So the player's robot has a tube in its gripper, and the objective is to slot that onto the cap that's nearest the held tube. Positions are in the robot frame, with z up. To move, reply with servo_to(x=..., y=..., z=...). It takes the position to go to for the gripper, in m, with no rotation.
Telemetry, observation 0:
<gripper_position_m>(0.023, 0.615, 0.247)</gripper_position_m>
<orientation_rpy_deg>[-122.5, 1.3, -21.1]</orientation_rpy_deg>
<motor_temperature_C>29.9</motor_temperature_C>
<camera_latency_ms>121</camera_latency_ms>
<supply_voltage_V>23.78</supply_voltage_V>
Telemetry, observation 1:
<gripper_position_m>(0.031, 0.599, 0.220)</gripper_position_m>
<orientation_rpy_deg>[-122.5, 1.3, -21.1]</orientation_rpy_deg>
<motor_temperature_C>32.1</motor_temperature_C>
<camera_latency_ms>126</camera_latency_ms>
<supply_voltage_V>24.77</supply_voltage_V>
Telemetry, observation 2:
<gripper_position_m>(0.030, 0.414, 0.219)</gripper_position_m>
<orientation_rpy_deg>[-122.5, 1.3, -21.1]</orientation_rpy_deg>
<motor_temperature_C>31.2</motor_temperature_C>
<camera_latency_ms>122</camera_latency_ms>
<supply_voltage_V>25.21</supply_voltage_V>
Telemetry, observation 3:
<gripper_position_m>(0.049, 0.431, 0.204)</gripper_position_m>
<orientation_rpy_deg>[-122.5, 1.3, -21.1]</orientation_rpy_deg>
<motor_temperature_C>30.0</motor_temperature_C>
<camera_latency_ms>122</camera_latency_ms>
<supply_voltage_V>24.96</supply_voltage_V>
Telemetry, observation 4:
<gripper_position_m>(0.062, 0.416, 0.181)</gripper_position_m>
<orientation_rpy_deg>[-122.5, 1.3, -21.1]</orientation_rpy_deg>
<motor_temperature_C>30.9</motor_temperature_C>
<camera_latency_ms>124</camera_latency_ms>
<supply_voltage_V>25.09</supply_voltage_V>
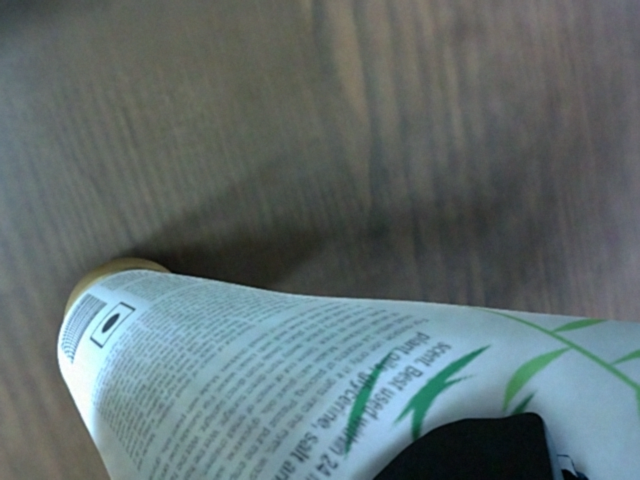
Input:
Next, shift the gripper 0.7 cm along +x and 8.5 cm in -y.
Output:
servo_to(x=0.069, y=0.331, z=0.181)
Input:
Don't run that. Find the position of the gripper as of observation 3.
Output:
(0.049, 0.431, 0.204)
